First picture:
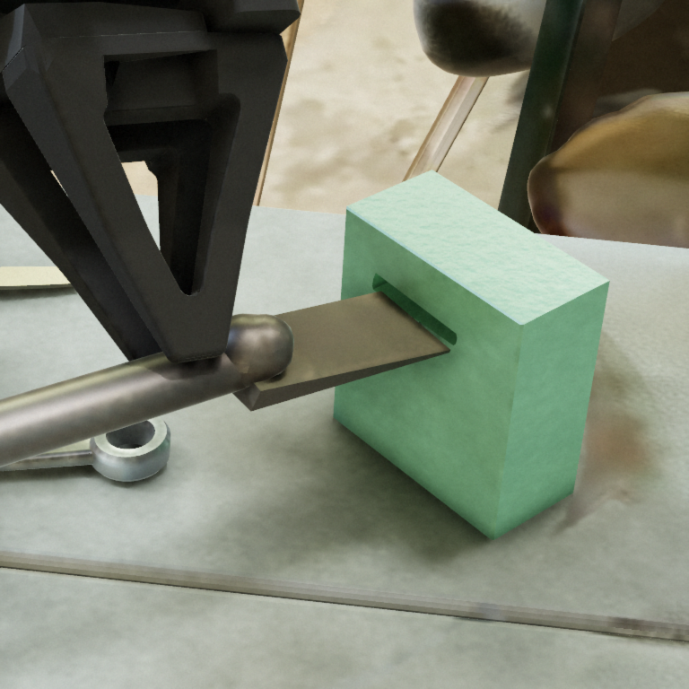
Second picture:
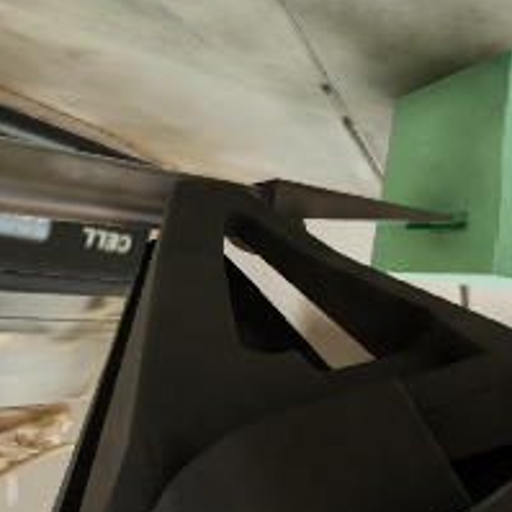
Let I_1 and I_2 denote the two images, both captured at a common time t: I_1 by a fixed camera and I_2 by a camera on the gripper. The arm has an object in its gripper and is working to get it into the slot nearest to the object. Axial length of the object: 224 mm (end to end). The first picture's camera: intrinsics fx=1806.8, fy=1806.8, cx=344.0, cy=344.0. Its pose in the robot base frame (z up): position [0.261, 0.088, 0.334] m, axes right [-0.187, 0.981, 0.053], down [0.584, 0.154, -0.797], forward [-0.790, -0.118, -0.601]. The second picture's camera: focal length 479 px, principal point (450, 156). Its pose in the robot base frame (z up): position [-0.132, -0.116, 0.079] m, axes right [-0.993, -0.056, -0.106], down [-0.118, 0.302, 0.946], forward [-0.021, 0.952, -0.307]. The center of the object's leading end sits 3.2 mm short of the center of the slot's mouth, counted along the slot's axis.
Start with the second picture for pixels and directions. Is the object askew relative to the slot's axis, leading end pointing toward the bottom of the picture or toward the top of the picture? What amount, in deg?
Up, 4°

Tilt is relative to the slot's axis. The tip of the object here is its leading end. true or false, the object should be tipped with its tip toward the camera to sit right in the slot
true

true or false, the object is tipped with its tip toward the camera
false

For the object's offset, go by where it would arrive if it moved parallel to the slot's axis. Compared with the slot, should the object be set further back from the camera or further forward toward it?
Further forward

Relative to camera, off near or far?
Far

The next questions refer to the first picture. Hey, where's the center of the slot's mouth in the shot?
(414, 308)

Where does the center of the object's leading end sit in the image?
(415, 321)

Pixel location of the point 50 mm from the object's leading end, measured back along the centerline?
(259, 366)

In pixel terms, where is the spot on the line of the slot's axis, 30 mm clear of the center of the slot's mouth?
(329, 349)

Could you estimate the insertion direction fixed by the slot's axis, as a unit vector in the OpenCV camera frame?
[0.75, -0.36, 0.55]

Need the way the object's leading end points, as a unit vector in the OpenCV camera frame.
[0.80, -0.24, 0.55]

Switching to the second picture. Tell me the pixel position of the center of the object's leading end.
(420, 220)

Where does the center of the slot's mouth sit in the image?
(434, 223)

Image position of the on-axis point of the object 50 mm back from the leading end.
(285, 201)

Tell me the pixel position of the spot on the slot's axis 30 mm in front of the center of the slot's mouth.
(359, 204)

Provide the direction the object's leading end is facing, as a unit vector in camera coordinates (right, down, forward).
[0.69, 0.20, 0.70]

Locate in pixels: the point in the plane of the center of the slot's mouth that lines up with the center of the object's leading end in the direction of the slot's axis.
(427, 222)

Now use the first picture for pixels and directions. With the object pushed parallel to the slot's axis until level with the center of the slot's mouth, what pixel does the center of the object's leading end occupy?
(423, 316)
